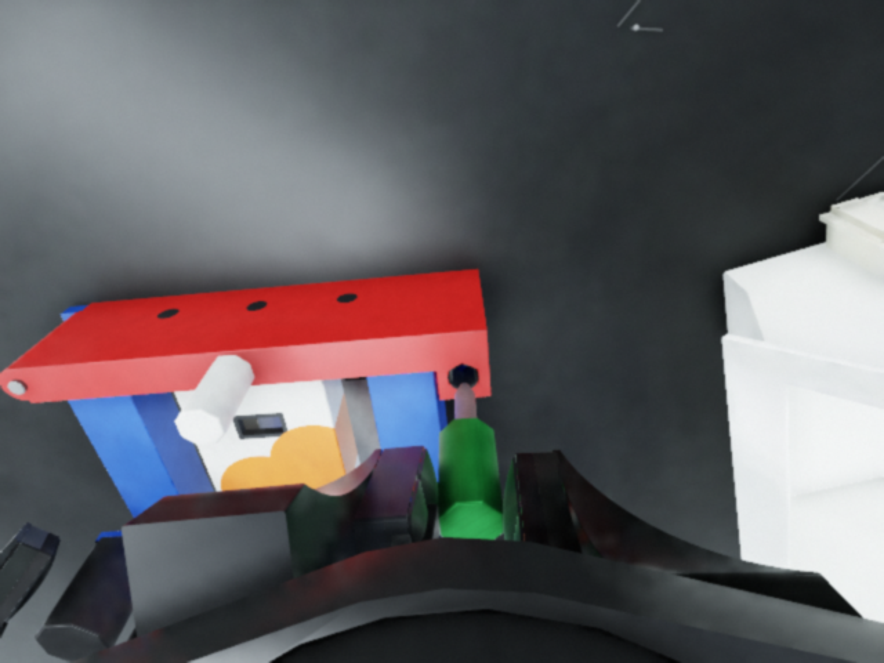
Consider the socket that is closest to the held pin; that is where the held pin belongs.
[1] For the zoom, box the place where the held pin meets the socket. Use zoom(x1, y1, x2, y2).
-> zoom(380, 330, 530, 480)
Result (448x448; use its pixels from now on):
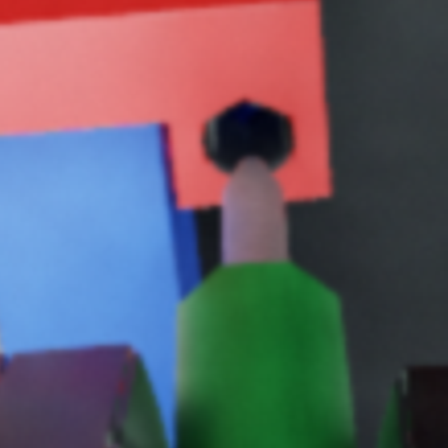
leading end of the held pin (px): (251, 167)
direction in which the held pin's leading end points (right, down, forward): [0.01, -0.47, 0.88]
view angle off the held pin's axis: 34.0 degrees
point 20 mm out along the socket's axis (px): (255, 271)
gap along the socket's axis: 2.0 mm
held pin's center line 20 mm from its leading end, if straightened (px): (259, 301)
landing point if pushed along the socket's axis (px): (250, 155)

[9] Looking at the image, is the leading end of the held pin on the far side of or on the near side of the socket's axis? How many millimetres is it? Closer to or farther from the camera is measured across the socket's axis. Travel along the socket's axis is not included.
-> 1.7 mm to the far side

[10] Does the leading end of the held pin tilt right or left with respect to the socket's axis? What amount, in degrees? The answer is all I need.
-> 0.3 degrees right

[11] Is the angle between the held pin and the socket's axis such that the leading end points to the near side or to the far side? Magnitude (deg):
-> 2.7 degrees to the far side

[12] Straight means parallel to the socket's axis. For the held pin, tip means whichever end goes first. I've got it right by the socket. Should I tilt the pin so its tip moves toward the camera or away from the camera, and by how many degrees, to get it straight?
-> Tip toward the camera, 2.7°
